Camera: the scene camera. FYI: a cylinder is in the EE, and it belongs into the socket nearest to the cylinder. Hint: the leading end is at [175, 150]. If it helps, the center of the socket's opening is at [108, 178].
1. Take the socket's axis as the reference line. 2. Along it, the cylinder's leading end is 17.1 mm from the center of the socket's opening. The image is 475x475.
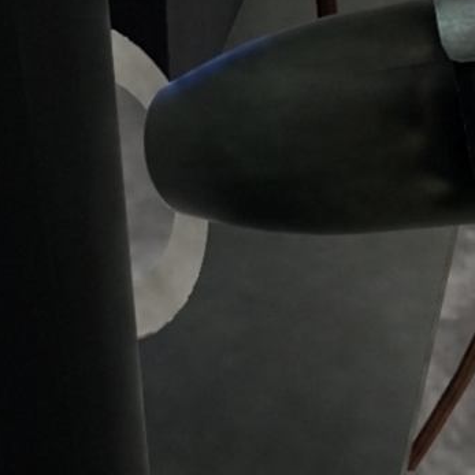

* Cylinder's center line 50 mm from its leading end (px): [419, 114]
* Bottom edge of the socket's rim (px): [134, 280]
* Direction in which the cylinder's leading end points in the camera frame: [-0.81, 0.11, 0.57]
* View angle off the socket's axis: 50°
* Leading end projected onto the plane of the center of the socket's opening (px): [108, 167]
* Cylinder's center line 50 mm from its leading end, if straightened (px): [404, 91]
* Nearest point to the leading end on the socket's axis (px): [175, 161]

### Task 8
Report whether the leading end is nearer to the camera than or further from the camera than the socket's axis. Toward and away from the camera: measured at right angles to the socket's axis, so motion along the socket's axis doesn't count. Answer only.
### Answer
Further

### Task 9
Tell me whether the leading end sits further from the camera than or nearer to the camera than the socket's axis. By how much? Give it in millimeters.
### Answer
Further, 0.9 mm

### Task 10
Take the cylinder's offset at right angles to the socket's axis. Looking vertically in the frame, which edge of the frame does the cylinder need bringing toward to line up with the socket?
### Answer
The bottom edge

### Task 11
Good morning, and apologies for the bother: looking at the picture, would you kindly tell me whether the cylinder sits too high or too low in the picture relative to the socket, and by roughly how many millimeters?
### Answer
Too high, by 2.1 mm

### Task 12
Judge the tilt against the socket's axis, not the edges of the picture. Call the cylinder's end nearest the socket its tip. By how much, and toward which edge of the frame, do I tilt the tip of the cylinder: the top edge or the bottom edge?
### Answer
5° toward the bottom edge

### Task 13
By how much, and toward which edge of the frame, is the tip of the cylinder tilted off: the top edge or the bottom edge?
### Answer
5° toward the top edge

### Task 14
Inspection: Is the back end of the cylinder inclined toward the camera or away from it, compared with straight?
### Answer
The back end is inclined 5° away from the camera.
